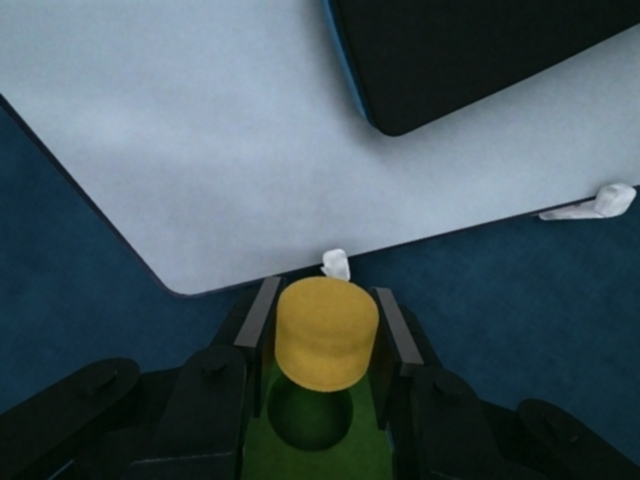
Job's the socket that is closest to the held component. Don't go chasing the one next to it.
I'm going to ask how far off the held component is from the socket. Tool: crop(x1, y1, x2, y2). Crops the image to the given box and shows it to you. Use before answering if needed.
crop(140, 180, 440, 480)
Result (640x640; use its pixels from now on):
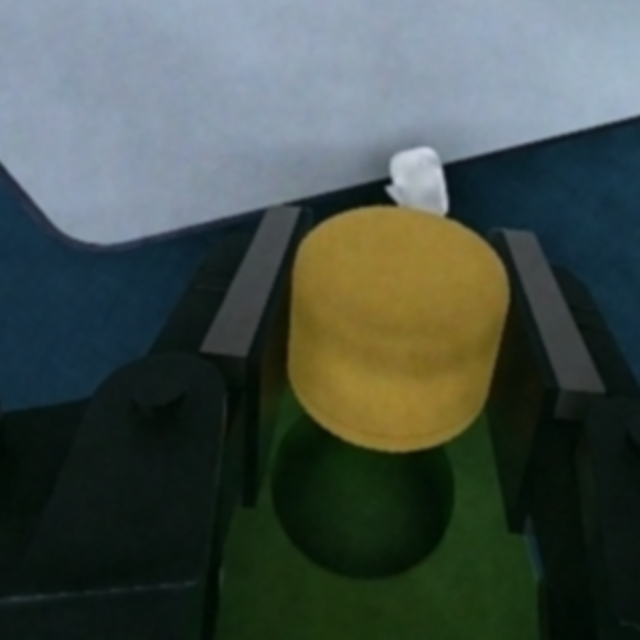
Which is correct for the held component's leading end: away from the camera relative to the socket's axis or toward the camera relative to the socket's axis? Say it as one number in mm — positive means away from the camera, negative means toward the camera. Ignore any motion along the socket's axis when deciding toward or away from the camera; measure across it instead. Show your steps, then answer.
Leading end at (388, 359), socket at (364, 474)
Gap along the axis ≈ 33.1 mm
Pushed straight in, it lands at (363, 493)
Its miss has a component of 18.4 px toward the camera
Scale that way ≈ 5.44 px/mm
Offset = 18.4 / 5.44 = 3.4 mm
Final answer: -3.4
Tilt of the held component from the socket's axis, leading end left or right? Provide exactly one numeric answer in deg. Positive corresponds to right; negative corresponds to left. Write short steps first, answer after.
Leading end at (388, 359)
10 mm back along its center line: (396, 309)
If it were straight, that would be at (398, 309)
The difference has a component of 2.0 px left
At about 6.89 px/mm, that's 2.0 / 6.89 = 0.3 mm
Its rear end leans asin(0.3 / 10) = 2° that way, so its leading end points right
Final answer: 2
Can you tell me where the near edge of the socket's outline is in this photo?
(344, 576)
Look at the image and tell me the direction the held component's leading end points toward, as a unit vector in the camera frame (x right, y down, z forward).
[-0.10, 0.90, 0.43]
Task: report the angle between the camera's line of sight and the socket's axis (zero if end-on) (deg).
34 degrees
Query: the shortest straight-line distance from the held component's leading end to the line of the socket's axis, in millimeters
3.4 mm
